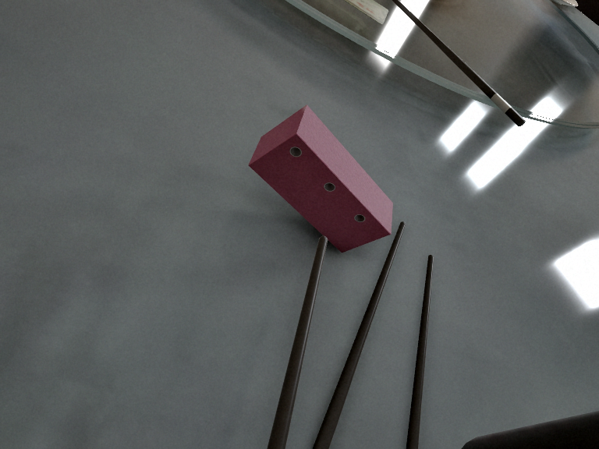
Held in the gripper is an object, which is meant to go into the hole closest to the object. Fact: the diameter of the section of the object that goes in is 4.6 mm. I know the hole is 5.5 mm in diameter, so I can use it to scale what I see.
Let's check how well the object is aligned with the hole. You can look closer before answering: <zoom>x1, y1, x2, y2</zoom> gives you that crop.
<zoom>250, 150, 400, 300</zoom>
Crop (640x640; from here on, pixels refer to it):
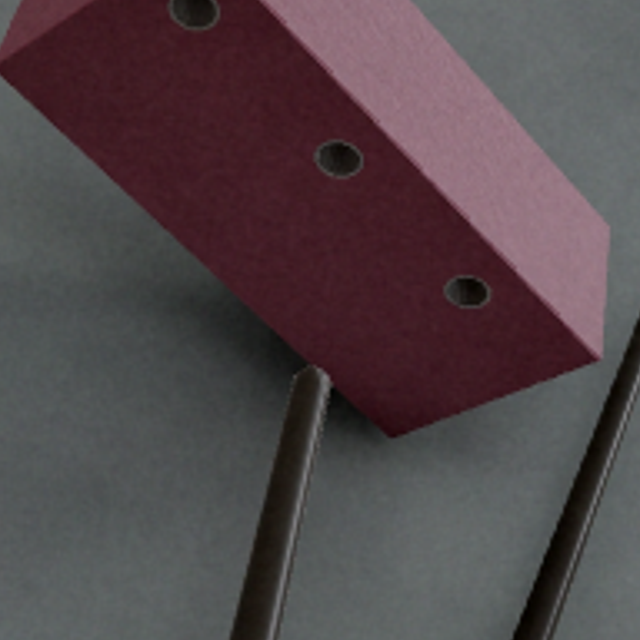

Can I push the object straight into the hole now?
No. Swing the object's tail end 4 deg away from the camera, pivoting on its leading end. Move the object 2.7 mm left and 3.3 mm towards the camera. Then guide it straight in.
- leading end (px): (313, 375)
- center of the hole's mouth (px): (339, 159)
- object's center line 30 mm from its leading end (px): (269, 572)
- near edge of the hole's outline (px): (342, 143)
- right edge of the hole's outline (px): (360, 163)
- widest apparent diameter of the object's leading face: 37 px
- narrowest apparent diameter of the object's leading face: 26 px
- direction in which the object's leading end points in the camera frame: [0.20, -0.67, 0.71]
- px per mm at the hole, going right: 7.7
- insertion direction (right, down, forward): [0.20, -0.72, 0.66]
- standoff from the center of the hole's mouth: 34.5 mm
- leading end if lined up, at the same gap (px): (295, 352)
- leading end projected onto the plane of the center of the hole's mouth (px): (355, 181)
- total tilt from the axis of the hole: 4 deg
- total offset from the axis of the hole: 4.3 mm
